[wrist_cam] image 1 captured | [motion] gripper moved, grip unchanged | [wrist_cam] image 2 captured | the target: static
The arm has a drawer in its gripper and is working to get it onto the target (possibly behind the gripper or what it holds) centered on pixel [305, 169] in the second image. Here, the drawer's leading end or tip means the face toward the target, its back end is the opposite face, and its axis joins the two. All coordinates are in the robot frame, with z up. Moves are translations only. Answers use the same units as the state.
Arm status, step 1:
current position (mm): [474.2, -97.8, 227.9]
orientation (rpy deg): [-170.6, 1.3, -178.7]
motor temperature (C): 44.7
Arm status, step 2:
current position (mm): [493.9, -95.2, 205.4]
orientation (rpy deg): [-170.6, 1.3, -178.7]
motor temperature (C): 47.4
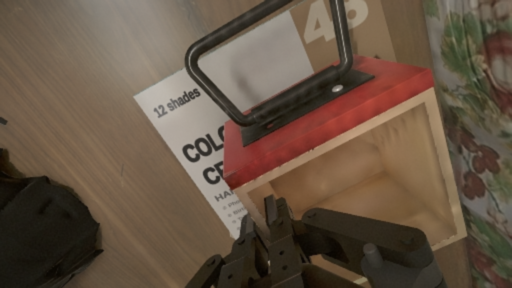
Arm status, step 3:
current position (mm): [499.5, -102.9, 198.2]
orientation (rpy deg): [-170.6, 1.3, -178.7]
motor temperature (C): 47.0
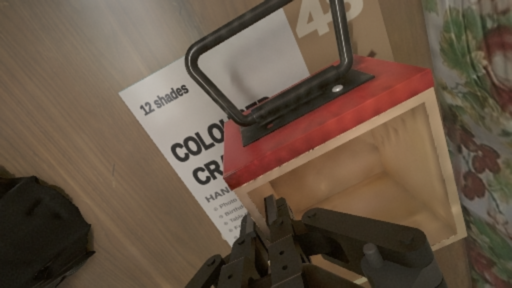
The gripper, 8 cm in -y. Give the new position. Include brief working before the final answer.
Now at [499.5, -102.9, 198.2]
Move by [0.0, -80.0, 0.0]
x: 499.5 + 0.0 = 499.5
y: -102.9 - 80.0 = -182.9
z: 198.2 + 0.0 = 198.2
=> [499.5, -182.9, 198.2]

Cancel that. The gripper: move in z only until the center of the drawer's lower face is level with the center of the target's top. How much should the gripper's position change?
[0.0, 0.0, -7.4]
